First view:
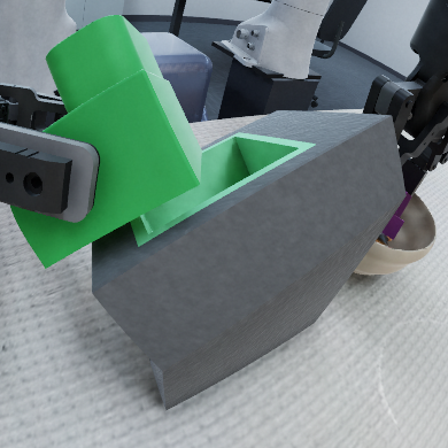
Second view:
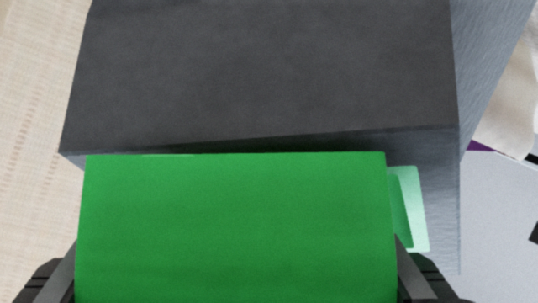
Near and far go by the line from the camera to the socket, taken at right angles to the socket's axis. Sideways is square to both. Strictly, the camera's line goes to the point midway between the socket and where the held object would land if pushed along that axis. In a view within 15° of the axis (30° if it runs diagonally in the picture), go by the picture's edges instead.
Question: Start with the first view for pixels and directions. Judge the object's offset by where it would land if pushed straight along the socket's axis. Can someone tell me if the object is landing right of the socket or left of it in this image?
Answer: It's landing left of it.

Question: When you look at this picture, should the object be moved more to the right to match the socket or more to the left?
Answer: right

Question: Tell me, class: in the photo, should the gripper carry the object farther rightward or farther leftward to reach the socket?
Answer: It should carry it farther rightward.

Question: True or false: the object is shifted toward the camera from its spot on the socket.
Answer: True

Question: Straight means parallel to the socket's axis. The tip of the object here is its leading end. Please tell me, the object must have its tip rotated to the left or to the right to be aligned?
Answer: To the left.

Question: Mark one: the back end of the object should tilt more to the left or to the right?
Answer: right

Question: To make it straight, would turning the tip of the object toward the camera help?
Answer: No

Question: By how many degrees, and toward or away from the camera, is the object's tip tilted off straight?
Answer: 5 degrees, toward the camera.
